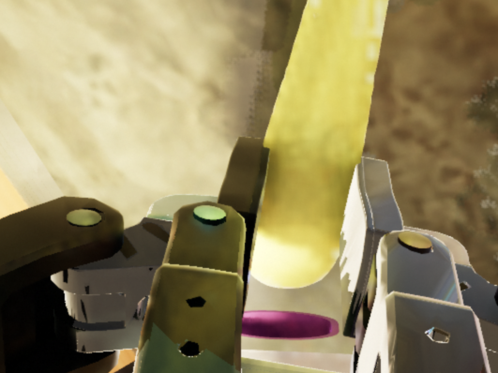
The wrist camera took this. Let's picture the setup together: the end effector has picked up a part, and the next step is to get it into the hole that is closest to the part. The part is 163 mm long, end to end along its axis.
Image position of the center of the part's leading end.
(283, 286)
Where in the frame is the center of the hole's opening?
(278, 324)
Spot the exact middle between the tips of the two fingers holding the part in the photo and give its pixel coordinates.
(301, 192)
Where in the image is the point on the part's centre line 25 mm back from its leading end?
(297, 206)
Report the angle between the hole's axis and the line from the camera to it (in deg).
43
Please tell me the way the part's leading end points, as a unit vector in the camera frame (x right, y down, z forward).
[-0.10, 0.75, 0.66]
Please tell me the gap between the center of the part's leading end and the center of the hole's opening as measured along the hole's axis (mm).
17.2
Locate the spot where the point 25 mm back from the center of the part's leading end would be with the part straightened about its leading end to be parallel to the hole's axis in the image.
(291, 204)
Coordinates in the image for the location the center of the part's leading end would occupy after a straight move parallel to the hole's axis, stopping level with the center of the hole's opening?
(279, 334)
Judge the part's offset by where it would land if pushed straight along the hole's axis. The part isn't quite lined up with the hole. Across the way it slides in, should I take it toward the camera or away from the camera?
away
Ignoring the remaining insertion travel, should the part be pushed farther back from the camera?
Yes.
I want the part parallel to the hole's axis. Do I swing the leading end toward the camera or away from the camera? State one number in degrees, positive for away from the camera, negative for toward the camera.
-1
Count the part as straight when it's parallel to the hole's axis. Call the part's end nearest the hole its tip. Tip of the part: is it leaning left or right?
Left.
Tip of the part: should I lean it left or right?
Right.
